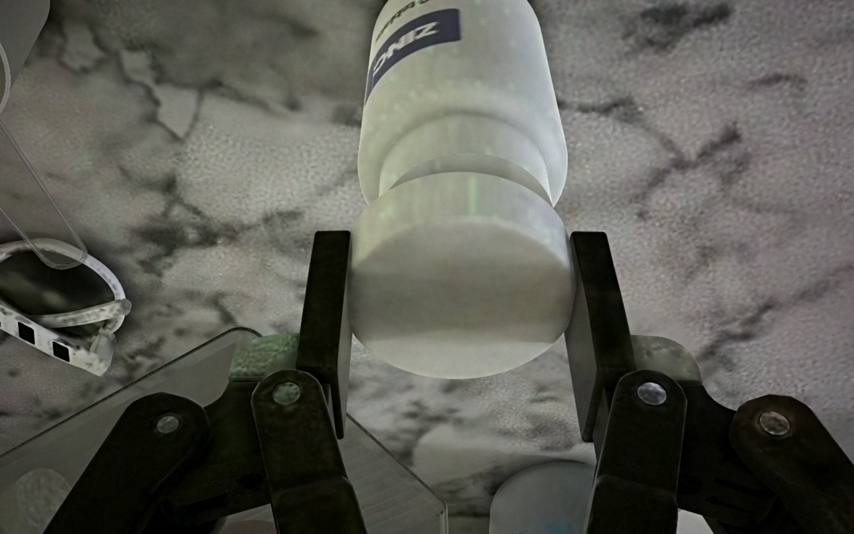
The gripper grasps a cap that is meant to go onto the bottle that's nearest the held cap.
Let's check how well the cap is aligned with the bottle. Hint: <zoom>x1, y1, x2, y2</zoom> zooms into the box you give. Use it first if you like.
<zoom>270, 0, 720, 450</zoom>
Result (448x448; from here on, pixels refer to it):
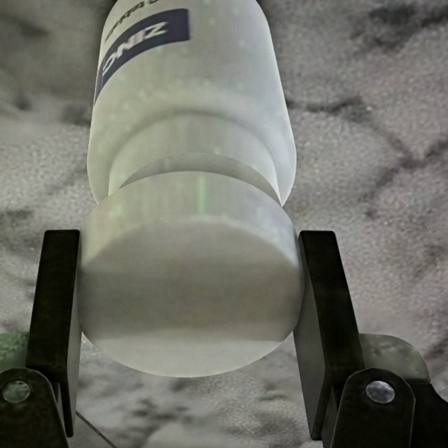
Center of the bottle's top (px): (194, 227)
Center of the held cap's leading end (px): (186, 259)
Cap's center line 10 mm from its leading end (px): (188, 293)
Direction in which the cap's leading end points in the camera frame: [-0.01, -0.69, 0.72]
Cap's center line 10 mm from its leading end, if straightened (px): (187, 290)
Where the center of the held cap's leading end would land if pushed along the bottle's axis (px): (184, 207)
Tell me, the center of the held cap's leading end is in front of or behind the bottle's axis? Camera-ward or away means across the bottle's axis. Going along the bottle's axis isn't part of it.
In front
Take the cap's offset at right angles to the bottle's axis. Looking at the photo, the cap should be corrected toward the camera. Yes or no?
No
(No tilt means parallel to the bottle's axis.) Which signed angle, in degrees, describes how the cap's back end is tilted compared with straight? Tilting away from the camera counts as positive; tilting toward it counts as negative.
+4°
